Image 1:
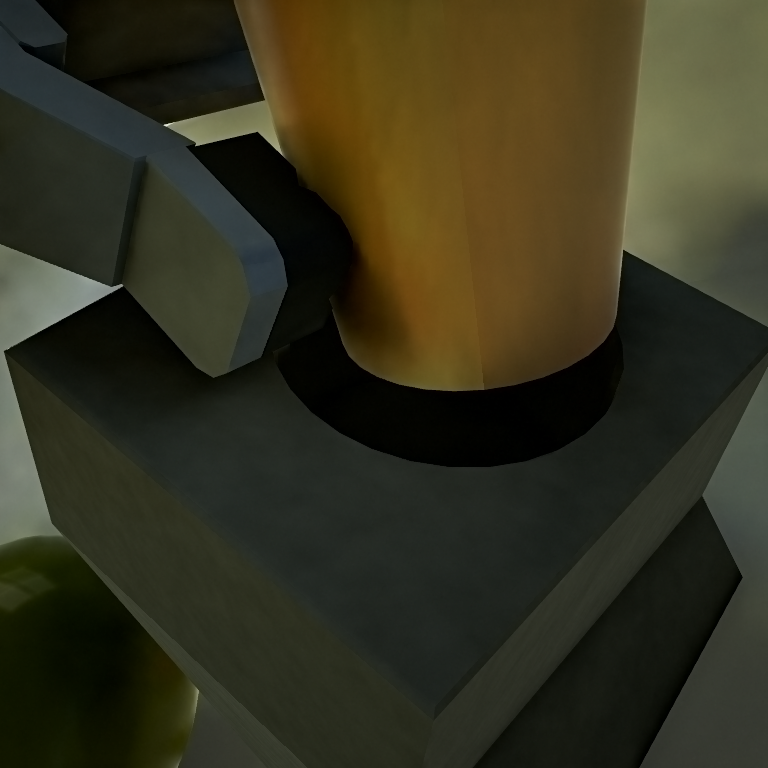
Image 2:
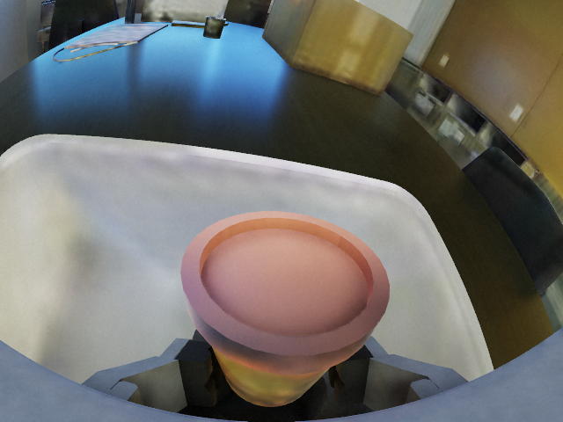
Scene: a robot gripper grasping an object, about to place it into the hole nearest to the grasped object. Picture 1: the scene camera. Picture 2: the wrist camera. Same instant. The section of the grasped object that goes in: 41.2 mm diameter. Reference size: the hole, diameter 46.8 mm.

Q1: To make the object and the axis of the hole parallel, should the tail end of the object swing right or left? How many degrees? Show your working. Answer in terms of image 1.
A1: Leading end at (476, 316)
30 mm back along its center line: (452, 77)
If it were straight, that would be at (518, 101)
The difference has a component of 70.2 px left
At about 9.33 px/mm, that's 70.2 / 9.33 = 7.5 mm
Its tail end leans asin(7.5 / 30) = 14° that way, so its leading end points right
Answer: right, 14°
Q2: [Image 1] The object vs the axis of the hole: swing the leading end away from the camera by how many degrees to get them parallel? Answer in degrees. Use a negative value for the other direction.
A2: 11
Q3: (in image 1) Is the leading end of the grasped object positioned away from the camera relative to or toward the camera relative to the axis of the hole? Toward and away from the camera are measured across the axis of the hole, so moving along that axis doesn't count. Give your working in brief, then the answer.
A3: Image 1: leading end at (476, 316), hole at (447, 330)
Image 2: leading end at (269, 366), hole at (266, 382)
Let g be the gap along the axis, d the offset away from image 1's camera, and s the offset to the right in image 1
s ≈ 3.3 mm
In image 1 it looks 2.4 mm out along the axis: 0.75 g + 0.66 d - 0.01 s = 2.4
In image 2 it looks 6.8 mm out along the axis: 0.66 g - 0.48 d + 0.58 s = 6.8
Solving: g = 5.5 mm, d = -2.6 mm
Answer: toward
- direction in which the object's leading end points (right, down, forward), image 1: [0.14, 0.84, 0.52]
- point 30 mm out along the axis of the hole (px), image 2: (276, 323)
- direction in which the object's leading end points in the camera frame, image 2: [-0.12, 0.88, 0.46]
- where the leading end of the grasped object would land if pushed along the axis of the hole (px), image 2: (267, 375)
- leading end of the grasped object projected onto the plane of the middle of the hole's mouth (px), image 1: (470, 347)
